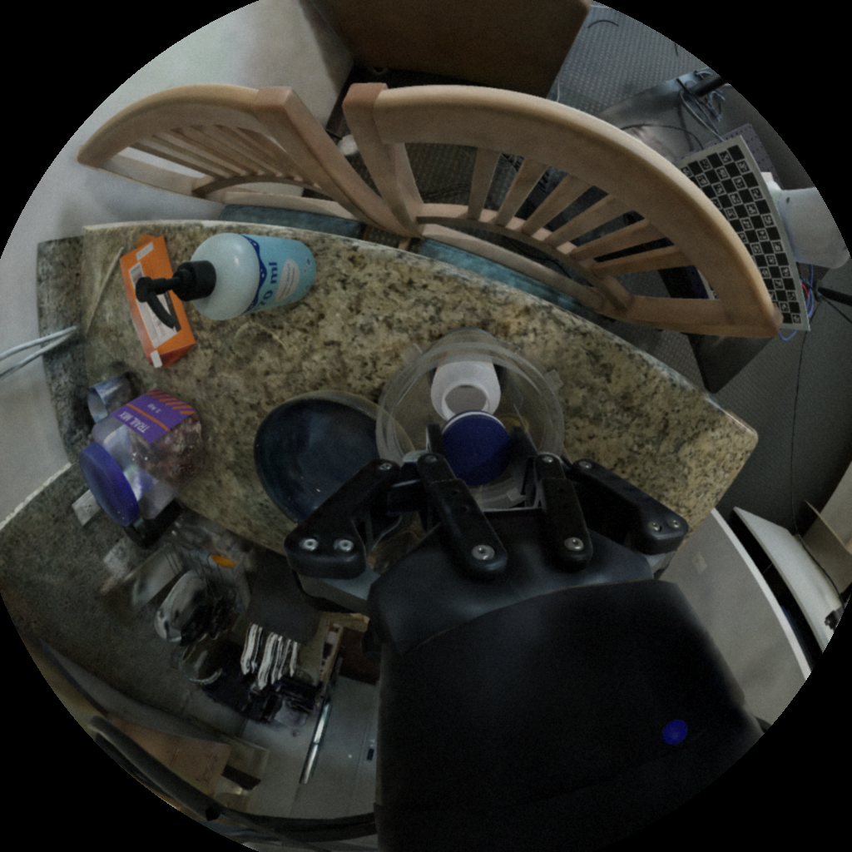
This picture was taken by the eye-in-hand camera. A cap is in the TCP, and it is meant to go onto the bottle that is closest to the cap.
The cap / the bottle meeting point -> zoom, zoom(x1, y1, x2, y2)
zoom(400, 360, 540, 500)
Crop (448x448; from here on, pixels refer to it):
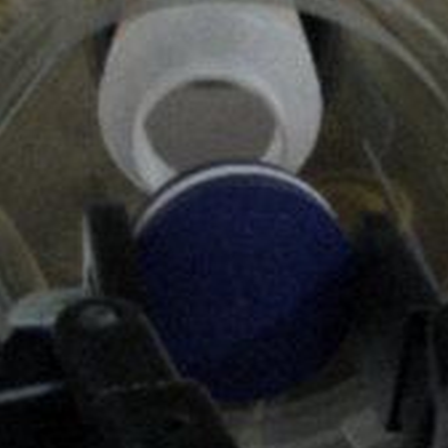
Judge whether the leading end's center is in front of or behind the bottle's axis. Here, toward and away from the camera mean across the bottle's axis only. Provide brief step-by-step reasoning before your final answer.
Leading end at (232, 269), bottle at (210, 147)
Gap along the axis ≈ 36.1 mm
Pushed straight on, it lands at (229, 182)
Its miss has a component of 35.4 px away from the viewer
Scale that way ≈ 4.45 px/mm
Offset = 35.4 / 4.45 = 8.0 mm
So: behind
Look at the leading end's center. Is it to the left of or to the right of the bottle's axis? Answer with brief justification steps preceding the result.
Leading end at (232, 269), bottle at (210, 147)
Gap along the axis ≈ 36.1 mm
Pushed straight on, it lands at (229, 182)
Its miss has a component of 18.4 px to the right
Scale that way ≈ 4.86 px/mm
Offset = 18.4 / 4.86 = 3.8 mm
So: right
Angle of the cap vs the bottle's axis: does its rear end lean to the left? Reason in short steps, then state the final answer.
Leading end at (232, 269)
10 mm back along its center line: (241, 290)
If it were straight, that would be at (233, 299)
The difference has a component of 8.2 px to the right
At about 6.0 px/mm, that's 8.2 / 6.0 = 1.4 mm
Its rear end leans asin(1.4 / 10) = 8° that way, so its leading end points to the left
So: no
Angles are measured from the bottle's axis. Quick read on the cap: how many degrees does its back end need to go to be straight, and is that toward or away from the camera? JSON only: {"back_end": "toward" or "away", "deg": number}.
{"back_end": "away", "deg": 10}
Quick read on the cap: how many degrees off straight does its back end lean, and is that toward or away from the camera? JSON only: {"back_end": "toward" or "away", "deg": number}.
{"back_end": "toward", "deg": 10}
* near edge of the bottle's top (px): (207, 72)
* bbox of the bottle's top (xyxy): [133, 72, 287, 216]
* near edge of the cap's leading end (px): (228, 158)
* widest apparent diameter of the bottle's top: 155 px
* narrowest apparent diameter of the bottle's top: 142 px
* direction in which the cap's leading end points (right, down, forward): [-0.01, -0.29, 0.96]
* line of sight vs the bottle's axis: 23°
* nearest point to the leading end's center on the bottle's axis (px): (210, 229)
